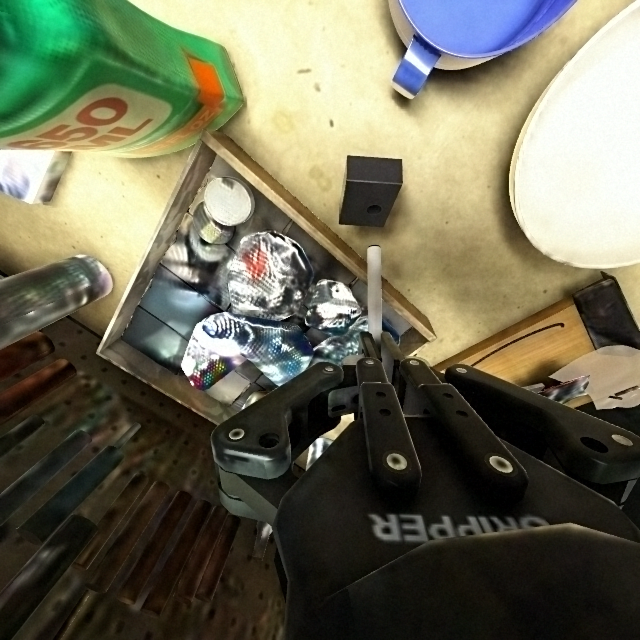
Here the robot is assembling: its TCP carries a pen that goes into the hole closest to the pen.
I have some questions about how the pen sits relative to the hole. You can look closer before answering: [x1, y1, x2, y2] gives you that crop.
[300, 180, 430, 310]
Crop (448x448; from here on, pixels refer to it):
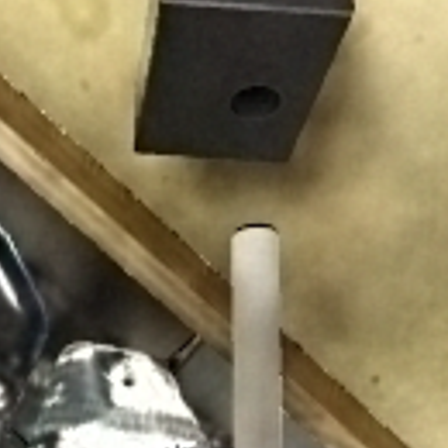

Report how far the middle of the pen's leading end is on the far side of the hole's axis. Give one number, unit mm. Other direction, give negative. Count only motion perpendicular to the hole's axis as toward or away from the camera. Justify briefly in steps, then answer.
Leading end at (255, 230), hole at (255, 102)
Gap along the axis ≈ 28.0 mm
Pushed straight in, it lands at (255, 95)
Its miss has a component of 6.9 px nearer to the camera
Scale that way ≈ 3.45 px/mm
Offset = 6.9 / 3.45 = 2.0 mm
=> -2.0

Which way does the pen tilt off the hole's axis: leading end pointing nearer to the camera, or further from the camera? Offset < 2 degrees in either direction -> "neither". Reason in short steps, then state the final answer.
Leading end at (255, 230)
30 mm back along its center line: (257, 394)
If it were straight, that would be at (255, 388)
The difference has a component of 7.5 px further from the camera
At about 2.06 px/mm, that's 7.5 / 2.06 = 3.6 mm
Its tail end leans asin(3.6 / 30) = 7° that way, so its leading end points nearer to the camera
=> nearer

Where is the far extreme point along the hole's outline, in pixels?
(255, 118)

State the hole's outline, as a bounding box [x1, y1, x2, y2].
[230, 86, 280, 118]

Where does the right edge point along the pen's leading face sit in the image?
(278, 229)

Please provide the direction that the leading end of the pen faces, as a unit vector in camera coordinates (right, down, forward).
[0.02, -0.99, 0.14]

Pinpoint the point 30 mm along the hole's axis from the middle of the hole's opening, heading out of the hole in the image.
(255, 246)
